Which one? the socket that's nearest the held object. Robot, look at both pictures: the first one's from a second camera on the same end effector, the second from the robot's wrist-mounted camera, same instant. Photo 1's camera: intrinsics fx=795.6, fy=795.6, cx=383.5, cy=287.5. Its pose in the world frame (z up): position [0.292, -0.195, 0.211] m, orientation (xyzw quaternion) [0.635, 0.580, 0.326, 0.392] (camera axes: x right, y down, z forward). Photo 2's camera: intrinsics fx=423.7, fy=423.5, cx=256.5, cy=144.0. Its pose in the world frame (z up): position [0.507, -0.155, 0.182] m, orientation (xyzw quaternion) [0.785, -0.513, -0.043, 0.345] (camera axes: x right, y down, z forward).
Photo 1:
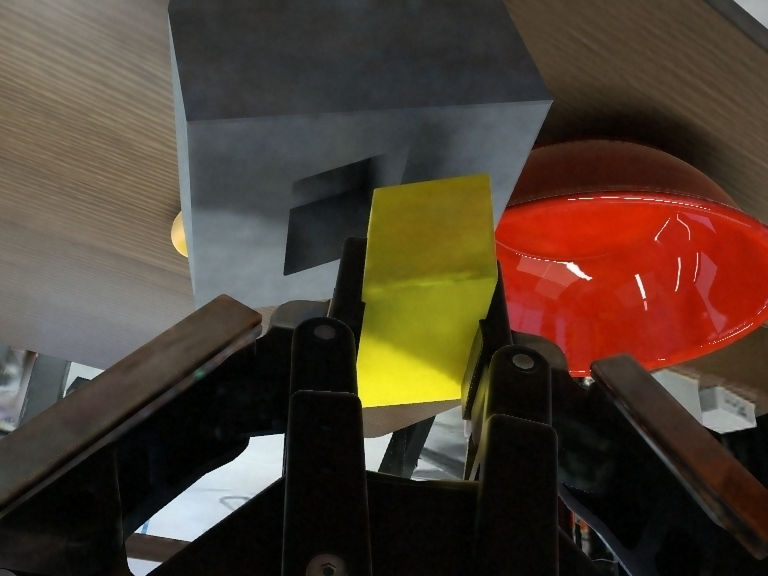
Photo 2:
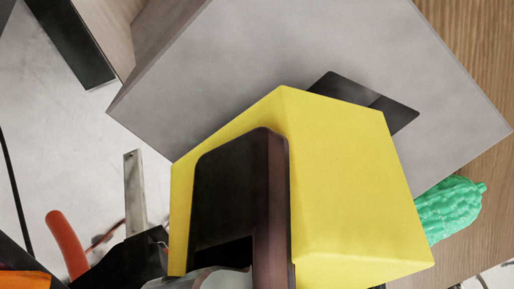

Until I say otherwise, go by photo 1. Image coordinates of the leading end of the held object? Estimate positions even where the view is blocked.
(418, 242)
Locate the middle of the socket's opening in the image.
(341, 216)
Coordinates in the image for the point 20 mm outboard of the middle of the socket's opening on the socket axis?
(359, 277)
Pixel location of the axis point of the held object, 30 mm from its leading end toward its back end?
(413, 324)
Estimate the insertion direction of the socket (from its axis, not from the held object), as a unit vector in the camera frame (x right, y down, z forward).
[-0.25, -0.82, 0.52]
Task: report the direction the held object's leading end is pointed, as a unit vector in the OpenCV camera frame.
[0.07, -0.67, 0.74]
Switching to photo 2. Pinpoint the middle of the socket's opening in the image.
(320, 138)
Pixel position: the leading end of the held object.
(272, 139)
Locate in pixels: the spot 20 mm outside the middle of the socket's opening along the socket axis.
(332, 178)
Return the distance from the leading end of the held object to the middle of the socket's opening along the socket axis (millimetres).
15 mm
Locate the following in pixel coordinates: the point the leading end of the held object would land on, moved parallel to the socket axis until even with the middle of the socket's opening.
(269, 113)
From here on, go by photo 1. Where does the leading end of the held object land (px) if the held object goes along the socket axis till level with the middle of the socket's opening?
(403, 199)
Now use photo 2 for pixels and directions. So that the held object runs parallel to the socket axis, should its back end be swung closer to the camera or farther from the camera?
Closer
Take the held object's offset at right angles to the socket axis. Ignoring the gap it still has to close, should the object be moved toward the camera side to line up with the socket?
No
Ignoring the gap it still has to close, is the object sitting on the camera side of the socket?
Yes
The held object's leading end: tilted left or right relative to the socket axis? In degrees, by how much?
0°
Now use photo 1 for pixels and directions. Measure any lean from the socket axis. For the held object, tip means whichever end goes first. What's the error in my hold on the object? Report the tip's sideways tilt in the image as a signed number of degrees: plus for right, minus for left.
15°
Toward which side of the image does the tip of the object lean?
Right
